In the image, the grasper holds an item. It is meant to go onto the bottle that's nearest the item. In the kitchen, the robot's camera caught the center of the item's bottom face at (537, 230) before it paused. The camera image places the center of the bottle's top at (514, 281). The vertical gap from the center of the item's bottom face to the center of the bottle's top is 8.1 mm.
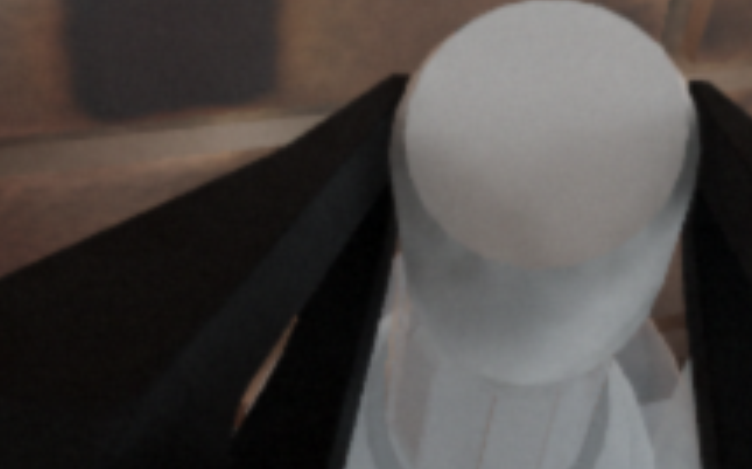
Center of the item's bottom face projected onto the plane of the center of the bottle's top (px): (528, 267)

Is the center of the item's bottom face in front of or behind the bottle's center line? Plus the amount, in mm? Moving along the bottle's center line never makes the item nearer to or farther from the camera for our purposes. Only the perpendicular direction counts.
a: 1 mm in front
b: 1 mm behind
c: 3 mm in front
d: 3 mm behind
d

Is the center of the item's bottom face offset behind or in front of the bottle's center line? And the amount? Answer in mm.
3 mm behind

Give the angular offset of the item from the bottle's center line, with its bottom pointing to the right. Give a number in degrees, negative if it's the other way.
4

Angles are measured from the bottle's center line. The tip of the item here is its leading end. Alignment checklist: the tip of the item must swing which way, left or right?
left

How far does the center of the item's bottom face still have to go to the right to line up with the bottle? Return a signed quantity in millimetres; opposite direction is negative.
-2
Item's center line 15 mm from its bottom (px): (542, 178)

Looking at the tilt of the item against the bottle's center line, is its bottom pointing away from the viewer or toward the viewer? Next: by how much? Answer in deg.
15° away
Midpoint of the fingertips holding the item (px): (547, 119)
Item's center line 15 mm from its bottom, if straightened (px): (555, 154)
